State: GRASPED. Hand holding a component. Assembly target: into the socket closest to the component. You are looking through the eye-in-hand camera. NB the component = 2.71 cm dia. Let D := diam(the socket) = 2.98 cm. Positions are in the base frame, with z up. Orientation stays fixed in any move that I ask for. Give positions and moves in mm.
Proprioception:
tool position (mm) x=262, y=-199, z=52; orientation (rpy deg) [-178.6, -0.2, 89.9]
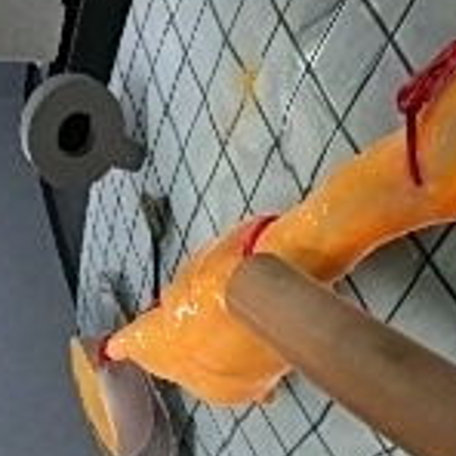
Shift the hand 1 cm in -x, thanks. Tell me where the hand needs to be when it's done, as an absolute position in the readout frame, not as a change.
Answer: x=252, y=-199, z=52
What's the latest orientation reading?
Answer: [-178.6, -0.2, 89.9]
